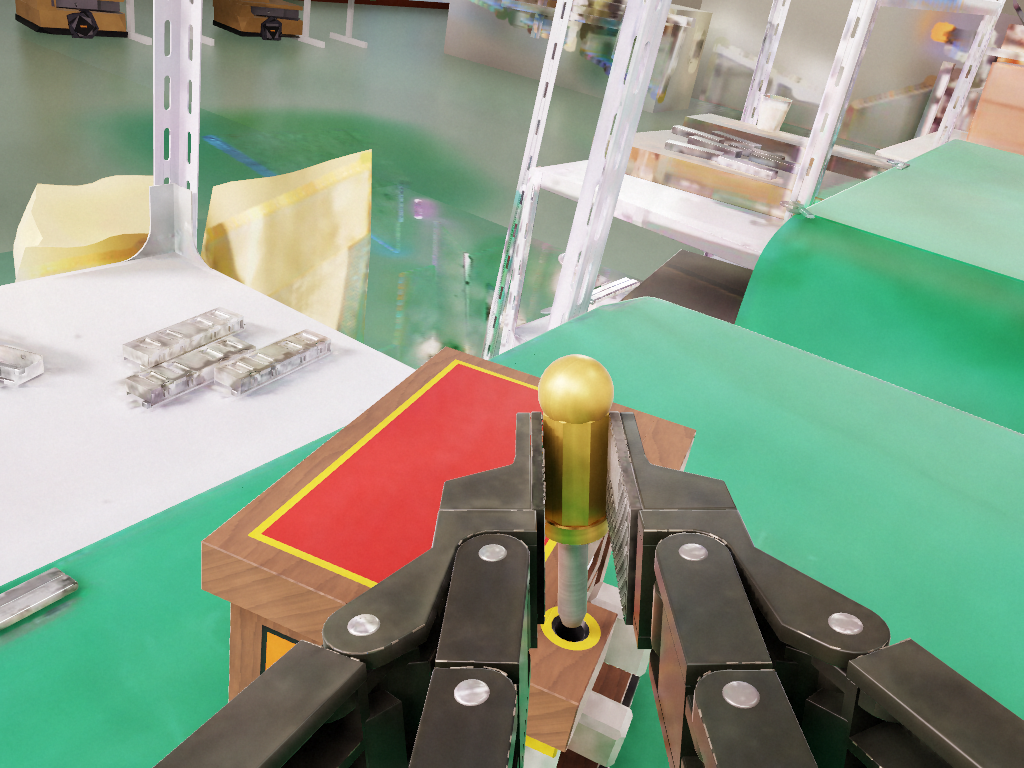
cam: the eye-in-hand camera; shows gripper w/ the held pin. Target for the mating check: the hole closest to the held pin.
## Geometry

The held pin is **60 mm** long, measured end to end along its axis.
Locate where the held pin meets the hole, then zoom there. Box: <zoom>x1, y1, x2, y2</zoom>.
<zoom>490, 490, 680, 680</zoom>
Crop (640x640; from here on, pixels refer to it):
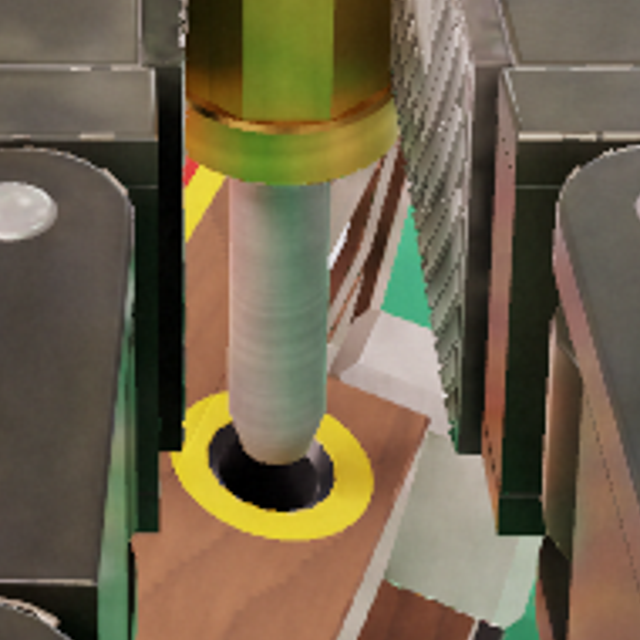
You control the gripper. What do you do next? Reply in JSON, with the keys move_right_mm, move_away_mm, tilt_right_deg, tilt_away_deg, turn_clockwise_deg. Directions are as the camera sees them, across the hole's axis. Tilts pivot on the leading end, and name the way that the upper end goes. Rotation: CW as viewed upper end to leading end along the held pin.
{"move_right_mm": 0.0, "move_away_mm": 1.8, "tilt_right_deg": 11, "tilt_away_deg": -1, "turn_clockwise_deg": 0}
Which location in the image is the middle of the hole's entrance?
(271, 462)
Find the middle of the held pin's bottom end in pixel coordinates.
(276, 445)
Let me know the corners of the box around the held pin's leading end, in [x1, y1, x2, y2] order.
[235, 419, 316, 472]
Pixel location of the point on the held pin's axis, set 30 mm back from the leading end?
(283, 32)
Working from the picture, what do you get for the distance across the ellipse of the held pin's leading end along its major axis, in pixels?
81 px
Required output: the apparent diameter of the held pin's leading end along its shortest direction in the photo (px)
53 px
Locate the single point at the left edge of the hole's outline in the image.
(215, 445)
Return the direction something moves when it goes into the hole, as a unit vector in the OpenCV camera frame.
[-0.17, 0.87, 0.46]
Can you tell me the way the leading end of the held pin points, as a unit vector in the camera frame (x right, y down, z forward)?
[0.02, 0.91, 0.41]
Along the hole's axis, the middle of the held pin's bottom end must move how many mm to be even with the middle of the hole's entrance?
3.0 mm
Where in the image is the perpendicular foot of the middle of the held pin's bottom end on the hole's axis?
(281, 426)
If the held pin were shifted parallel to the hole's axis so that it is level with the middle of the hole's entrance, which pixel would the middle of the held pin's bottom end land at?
(266, 482)
